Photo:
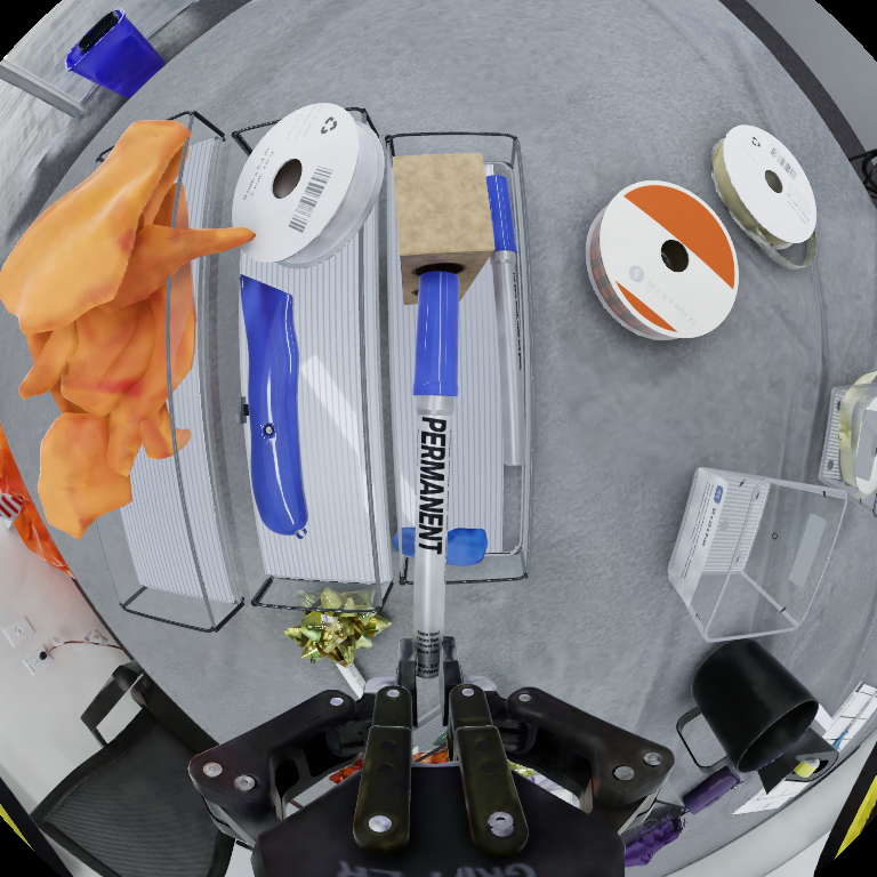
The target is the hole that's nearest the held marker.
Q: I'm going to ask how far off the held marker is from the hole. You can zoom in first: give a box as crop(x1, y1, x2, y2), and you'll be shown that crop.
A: crop(340, 200, 540, 400)
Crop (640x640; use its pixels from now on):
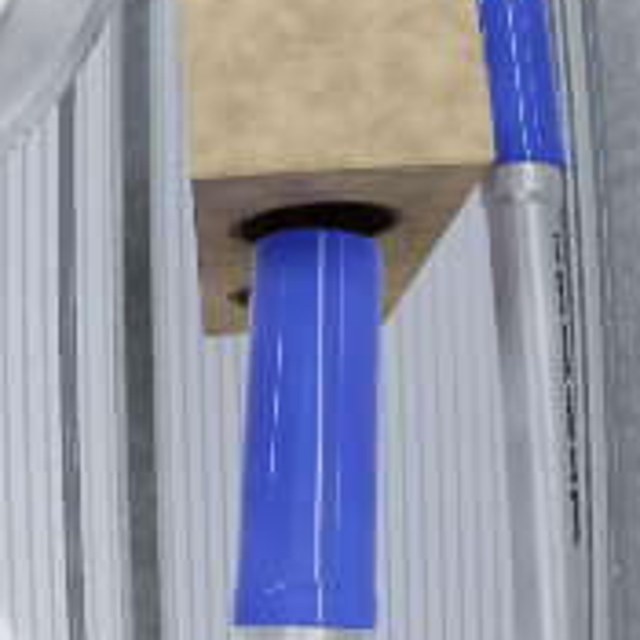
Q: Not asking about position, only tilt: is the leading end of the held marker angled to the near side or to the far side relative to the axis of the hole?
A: far side
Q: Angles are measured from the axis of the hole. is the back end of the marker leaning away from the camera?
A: no
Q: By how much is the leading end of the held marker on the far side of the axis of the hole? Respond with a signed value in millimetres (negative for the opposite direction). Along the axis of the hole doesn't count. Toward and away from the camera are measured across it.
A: -0.1
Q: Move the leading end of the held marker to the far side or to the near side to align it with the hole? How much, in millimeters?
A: far side, 0.1 mm
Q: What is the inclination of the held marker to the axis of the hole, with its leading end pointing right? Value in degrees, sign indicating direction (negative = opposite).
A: +6.7
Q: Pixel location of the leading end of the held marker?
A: [317, 248]
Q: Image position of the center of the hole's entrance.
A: [317, 225]
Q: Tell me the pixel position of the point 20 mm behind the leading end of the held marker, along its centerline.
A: [311, 404]
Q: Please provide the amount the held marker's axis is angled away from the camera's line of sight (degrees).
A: 69.7°
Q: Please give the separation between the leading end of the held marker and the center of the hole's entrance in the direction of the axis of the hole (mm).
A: 3.0 mm
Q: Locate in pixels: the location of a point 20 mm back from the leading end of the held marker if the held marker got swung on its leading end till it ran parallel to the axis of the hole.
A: [331, 407]
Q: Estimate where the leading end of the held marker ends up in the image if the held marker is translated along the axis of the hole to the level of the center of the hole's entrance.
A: [315, 225]
